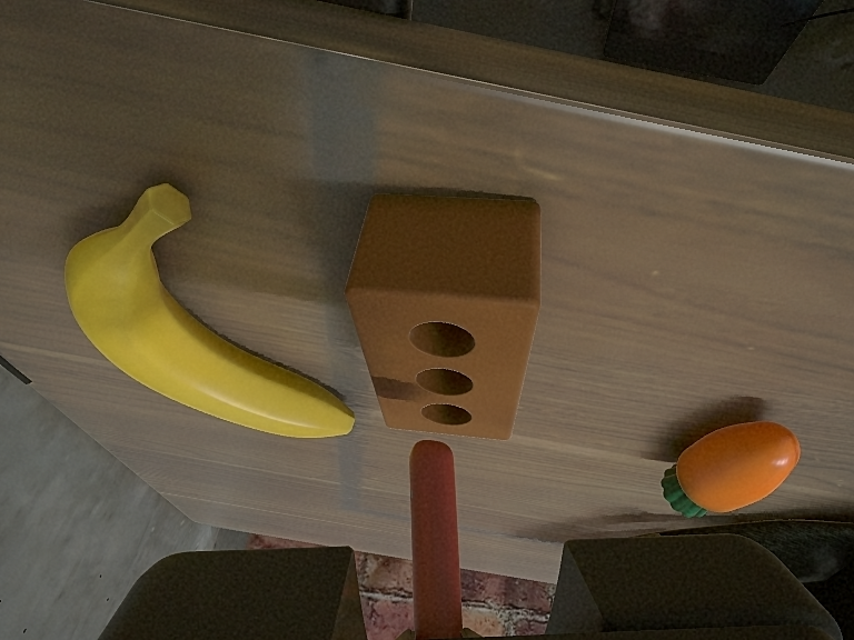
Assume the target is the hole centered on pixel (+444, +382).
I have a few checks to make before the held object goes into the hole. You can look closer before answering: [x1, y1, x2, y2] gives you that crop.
[210, 240, 610, 640]
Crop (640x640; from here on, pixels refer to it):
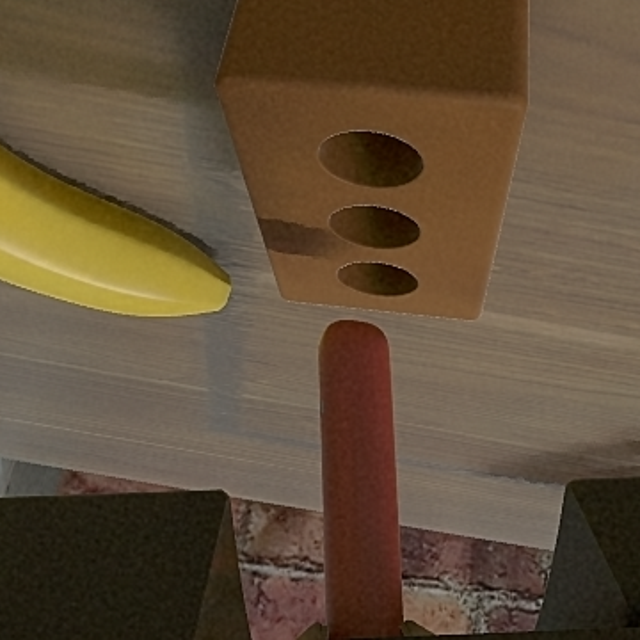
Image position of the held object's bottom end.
[352, 325]
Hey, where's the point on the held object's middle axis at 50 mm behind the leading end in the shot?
[342, 587]
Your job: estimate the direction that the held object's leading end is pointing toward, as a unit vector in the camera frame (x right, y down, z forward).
[0.04, -0.77, 0.63]
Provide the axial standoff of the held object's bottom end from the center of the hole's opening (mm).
19 mm
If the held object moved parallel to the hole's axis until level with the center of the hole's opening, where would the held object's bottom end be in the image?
[363, 247]
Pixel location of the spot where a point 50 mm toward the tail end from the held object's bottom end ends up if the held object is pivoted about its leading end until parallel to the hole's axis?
[317, 588]
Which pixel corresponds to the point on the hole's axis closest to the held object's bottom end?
[363, 309]
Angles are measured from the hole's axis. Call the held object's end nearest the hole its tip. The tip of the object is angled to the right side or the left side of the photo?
It is angled to the left side.
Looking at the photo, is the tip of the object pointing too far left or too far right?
It's pointing too far left.
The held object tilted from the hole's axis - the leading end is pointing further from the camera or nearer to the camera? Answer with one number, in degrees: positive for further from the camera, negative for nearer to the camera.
5
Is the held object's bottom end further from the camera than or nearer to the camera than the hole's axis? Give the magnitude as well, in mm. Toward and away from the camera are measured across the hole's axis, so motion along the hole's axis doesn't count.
further, 10 mm
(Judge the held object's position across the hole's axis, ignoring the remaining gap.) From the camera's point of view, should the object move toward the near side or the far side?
Toward the near side.
